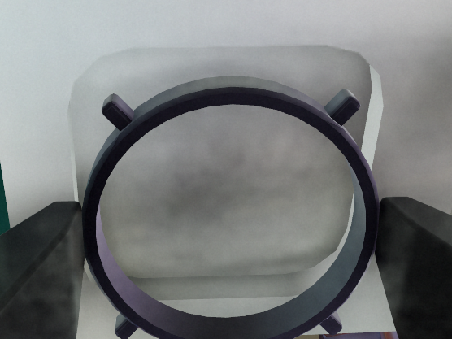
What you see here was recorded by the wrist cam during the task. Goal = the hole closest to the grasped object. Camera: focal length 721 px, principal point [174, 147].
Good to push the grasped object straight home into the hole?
Not yet. Tilt the grasped object's tail end 10.8° to the far side, pivoting on its leading end. Then guide it straight in.
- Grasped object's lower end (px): [227, 210]
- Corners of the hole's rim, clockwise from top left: [61, 45], [396, 41], [348, 295], [80, 303]
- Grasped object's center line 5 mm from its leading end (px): [229, 225]
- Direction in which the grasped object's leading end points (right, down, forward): [-0.01, -0.37, 0.93]
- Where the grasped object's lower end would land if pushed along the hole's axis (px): [222, 189]
